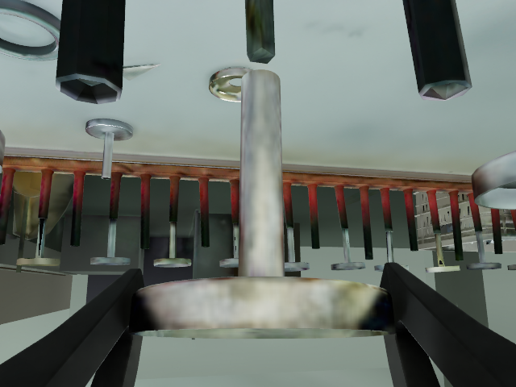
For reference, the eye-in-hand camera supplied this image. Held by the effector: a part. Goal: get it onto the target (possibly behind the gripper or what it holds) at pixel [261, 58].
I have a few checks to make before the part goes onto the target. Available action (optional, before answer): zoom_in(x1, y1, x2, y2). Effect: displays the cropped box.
zoom_in(180, 0, 350, 170)
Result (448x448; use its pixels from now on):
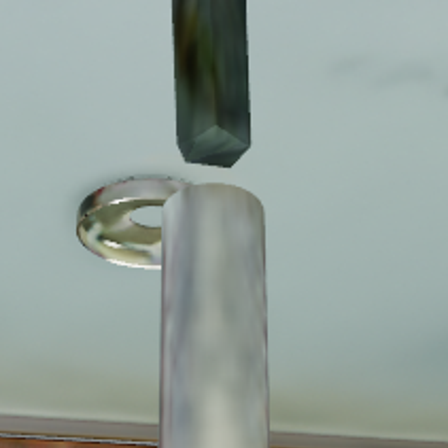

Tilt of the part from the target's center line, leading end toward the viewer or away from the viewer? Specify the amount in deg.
away, 8°

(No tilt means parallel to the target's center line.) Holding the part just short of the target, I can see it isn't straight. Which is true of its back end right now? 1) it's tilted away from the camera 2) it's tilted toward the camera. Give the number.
2

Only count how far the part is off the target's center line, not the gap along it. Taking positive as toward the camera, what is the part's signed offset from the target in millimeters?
-2.1 mm

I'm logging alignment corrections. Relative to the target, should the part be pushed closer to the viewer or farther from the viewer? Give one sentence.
It should be pushed closer to the viewer.

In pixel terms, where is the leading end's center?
(213, 215)

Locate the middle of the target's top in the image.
(213, 153)

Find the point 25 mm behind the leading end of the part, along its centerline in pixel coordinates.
(213, 402)

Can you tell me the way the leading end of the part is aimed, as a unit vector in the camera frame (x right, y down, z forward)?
[0.00, -0.94, 0.35]

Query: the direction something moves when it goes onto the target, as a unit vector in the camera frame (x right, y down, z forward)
[0.00, -0.98, 0.22]

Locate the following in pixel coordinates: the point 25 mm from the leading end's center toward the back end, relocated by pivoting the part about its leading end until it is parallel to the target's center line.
(214, 414)

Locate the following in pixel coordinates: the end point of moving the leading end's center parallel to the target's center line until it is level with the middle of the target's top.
(213, 162)

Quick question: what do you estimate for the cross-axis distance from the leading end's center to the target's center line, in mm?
2.2 mm
